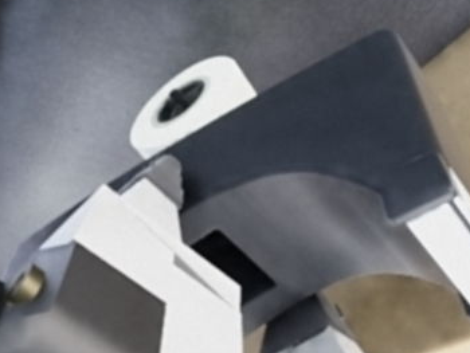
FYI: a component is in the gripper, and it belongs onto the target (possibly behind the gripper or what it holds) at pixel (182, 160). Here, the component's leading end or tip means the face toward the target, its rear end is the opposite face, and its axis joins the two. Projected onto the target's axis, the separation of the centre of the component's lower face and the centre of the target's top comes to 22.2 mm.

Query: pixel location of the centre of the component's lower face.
(198, 205)
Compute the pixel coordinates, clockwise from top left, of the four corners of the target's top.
(151, 149), (182, 134), (212, 171), (182, 183)
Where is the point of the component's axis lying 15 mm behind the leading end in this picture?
(193, 236)
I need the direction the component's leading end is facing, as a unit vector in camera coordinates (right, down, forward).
[0.14, -0.67, 0.73]
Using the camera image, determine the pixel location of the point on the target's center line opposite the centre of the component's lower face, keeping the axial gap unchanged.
(170, 203)
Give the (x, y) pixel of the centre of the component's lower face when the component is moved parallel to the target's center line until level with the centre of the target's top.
(207, 162)
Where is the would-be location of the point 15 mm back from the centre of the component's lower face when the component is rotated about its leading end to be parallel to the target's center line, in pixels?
(190, 239)
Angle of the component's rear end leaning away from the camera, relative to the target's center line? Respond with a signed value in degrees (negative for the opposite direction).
-7.0
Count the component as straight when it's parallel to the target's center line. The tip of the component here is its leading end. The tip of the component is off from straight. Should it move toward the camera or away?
toward
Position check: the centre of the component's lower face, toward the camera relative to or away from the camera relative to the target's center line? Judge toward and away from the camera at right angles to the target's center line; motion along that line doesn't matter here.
toward
